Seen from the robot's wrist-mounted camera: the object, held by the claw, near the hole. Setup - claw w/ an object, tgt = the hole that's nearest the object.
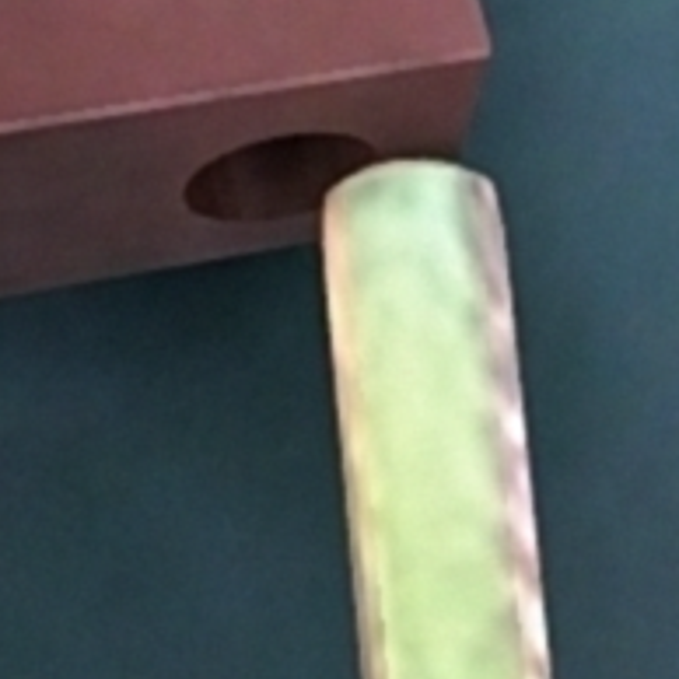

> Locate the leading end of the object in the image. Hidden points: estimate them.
[408, 183]

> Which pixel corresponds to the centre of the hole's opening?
[282, 179]

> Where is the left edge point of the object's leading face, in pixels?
[323, 190]

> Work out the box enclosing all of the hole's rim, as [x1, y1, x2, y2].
[182, 131, 380, 222]

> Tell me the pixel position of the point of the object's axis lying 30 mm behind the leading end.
[442, 525]

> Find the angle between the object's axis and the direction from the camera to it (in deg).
70°

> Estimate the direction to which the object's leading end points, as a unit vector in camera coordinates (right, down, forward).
[-0.11, -0.99, 0.10]

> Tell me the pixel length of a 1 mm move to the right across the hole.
11.5

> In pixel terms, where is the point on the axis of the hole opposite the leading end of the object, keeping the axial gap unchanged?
[292, 219]

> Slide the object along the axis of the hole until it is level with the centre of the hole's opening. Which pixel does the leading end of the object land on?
[397, 143]

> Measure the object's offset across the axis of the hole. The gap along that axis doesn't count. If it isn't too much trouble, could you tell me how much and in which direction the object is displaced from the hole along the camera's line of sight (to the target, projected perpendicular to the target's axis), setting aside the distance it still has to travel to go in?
1.8 mm toward the camera

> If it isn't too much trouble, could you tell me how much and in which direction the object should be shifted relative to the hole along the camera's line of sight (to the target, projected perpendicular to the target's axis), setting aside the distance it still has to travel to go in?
1.8 mm away from the camera

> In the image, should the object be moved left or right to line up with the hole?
Left

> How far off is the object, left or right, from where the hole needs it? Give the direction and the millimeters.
10.4 mm right

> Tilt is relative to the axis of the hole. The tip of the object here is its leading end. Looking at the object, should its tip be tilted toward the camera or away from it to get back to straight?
away

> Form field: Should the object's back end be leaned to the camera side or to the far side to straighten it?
The back end should be leaned 2° to the camera side.

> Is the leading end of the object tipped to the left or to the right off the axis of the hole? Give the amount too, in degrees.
right, 9°

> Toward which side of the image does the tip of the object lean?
Right
